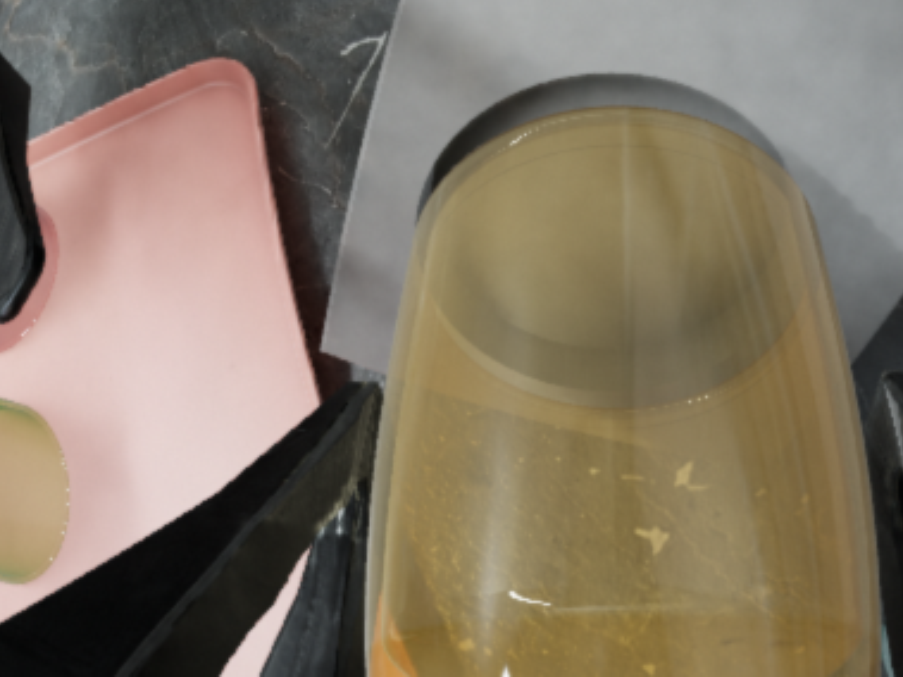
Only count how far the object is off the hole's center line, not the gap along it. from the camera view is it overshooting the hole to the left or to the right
to the right

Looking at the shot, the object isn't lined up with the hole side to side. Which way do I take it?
Left

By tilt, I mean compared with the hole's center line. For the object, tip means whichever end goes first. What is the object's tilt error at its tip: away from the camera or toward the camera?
The tip is off by 3° toward the camera.
